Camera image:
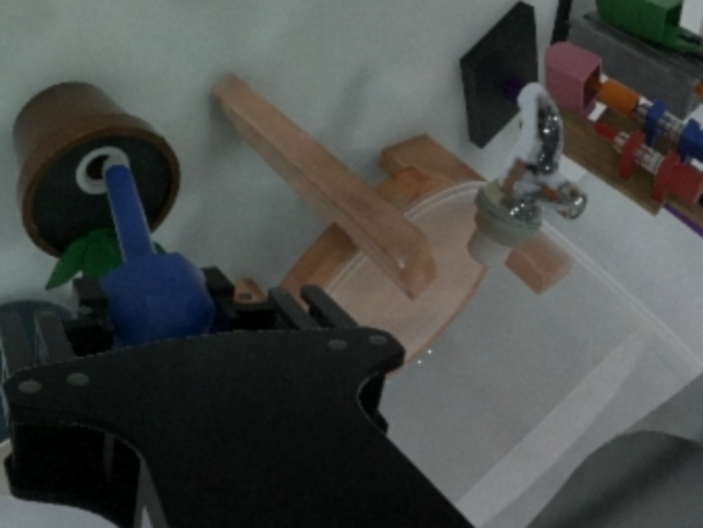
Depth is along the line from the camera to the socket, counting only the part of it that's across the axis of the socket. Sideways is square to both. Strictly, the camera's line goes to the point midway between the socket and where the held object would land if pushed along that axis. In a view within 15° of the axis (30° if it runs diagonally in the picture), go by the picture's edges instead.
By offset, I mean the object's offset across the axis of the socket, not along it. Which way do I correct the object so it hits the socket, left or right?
left
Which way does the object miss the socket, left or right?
right
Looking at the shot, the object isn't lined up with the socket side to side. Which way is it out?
Right
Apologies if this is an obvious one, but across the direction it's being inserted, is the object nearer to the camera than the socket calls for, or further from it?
nearer
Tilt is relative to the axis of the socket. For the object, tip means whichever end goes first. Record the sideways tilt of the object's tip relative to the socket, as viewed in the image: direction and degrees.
Right, 10°
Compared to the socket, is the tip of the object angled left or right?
Right.
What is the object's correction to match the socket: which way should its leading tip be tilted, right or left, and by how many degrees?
Left, 10 degrees
